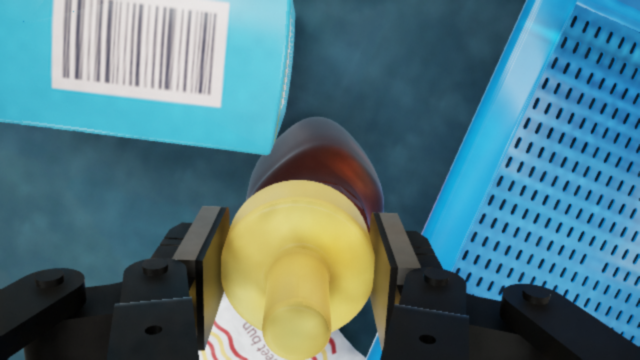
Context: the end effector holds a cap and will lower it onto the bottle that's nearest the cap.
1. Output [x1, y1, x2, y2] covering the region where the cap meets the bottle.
[200, 110, 450, 360]
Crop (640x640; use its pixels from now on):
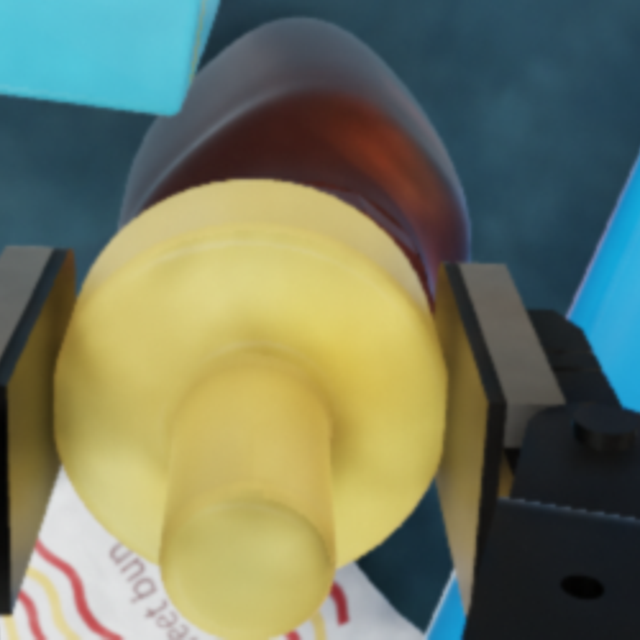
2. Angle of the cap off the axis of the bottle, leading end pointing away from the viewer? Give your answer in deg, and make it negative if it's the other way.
-5.9
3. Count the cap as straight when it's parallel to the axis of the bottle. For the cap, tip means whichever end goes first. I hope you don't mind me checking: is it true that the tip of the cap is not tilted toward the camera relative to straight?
No
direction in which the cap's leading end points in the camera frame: [-0.03, -0.29, 0.96]
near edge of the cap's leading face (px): (238, 178)
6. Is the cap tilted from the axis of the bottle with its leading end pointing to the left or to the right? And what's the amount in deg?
right, 1.2 degrees
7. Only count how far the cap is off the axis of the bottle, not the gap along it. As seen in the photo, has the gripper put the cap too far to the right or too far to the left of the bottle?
It has put it too far to the left.
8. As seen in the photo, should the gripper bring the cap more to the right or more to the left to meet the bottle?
It should bring it more to the right.
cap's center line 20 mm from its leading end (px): (250, 434)
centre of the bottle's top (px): (304, 331)
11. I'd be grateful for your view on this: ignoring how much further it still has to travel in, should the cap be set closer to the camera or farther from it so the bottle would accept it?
farther
